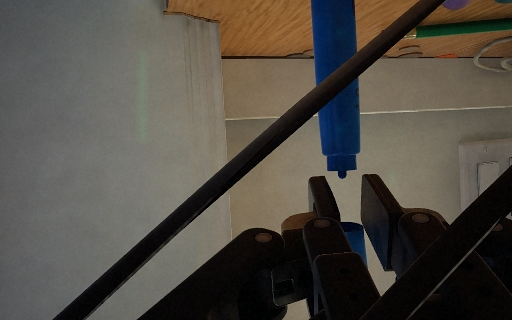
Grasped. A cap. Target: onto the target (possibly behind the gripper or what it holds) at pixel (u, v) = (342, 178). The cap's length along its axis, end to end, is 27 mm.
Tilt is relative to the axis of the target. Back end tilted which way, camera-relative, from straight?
Away from the camera.
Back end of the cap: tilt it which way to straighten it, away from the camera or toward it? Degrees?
Toward the camera, 5°
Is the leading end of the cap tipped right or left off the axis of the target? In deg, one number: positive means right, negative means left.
1
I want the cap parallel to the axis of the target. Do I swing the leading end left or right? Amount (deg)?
Left, 1°
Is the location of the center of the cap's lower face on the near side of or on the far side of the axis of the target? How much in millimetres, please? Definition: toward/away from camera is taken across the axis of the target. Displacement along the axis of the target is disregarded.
Can't tell exactly from this view: somewhere between 24.0 mm to the near side and 1.0 mm to the near side. A closer look or another angle would help.
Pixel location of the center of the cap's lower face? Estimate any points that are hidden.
[345, 226]
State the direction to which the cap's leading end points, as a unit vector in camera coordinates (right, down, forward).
[-0.05, -0.99, -0.12]
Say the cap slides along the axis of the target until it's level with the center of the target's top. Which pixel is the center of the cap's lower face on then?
[342, 179]
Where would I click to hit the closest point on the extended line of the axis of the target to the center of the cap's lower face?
[345, 222]
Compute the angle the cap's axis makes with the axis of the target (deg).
5°
